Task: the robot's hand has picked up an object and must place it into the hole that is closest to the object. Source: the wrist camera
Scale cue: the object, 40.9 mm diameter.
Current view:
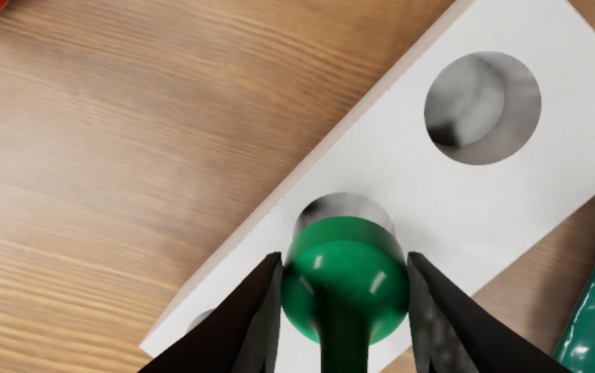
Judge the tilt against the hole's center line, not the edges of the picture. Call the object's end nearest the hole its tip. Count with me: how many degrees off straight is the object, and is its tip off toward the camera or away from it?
6 degrees, toward the camera.
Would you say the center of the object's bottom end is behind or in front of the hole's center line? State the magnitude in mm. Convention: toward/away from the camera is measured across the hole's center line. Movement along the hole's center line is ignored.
1.7 mm in front
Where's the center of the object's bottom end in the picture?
(345, 267)
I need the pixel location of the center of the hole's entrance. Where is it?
(344, 240)
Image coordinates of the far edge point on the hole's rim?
(343, 286)
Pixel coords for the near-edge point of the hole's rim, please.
(345, 192)
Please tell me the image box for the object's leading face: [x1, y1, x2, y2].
[285, 215, 405, 314]
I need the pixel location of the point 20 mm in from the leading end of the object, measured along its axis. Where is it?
(345, 318)
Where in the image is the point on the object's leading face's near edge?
(346, 215)
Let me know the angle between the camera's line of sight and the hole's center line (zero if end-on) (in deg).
31
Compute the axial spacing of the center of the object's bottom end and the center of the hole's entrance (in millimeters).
19.8
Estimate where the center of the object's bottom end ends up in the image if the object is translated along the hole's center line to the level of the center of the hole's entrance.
(345, 236)
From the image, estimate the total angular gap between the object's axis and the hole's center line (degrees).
6
